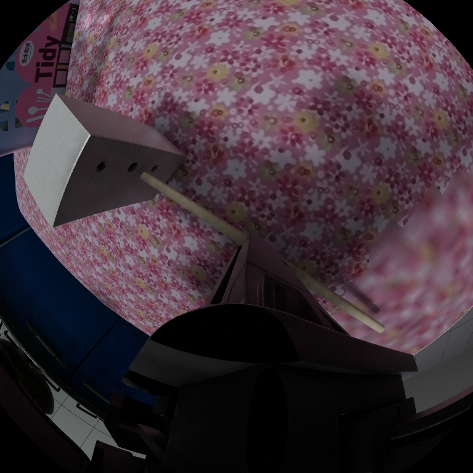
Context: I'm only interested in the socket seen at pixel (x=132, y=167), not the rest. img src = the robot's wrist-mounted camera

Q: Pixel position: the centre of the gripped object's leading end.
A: [143, 174]
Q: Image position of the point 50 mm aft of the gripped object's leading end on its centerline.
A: [229, 230]
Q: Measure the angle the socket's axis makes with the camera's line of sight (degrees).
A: 61°
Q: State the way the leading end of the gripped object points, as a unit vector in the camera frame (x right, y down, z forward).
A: [-0.83, -0.54, -0.16]
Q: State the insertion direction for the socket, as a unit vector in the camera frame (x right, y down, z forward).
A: [-0.72, -0.69, -0.12]
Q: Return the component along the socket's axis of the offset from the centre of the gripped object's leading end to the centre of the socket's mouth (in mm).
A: 3 mm
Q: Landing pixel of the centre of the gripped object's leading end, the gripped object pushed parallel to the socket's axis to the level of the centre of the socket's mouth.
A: [139, 170]
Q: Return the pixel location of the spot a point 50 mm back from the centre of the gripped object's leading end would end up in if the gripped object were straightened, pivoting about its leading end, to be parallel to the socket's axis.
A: [216, 247]
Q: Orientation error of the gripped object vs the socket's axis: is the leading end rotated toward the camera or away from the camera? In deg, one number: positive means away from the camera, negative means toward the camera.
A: -1
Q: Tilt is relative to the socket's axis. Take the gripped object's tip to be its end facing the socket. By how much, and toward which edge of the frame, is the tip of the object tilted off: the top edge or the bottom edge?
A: 11° toward the bottom edge
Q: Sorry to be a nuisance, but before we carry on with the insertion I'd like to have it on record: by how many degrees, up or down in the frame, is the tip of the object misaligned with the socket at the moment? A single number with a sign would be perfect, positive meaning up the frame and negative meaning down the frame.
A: -11°
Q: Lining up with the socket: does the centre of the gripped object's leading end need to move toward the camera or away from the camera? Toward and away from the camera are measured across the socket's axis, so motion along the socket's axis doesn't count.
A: toward
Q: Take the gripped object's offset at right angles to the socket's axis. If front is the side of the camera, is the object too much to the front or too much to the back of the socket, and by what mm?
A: Too much to the back, 7 mm.
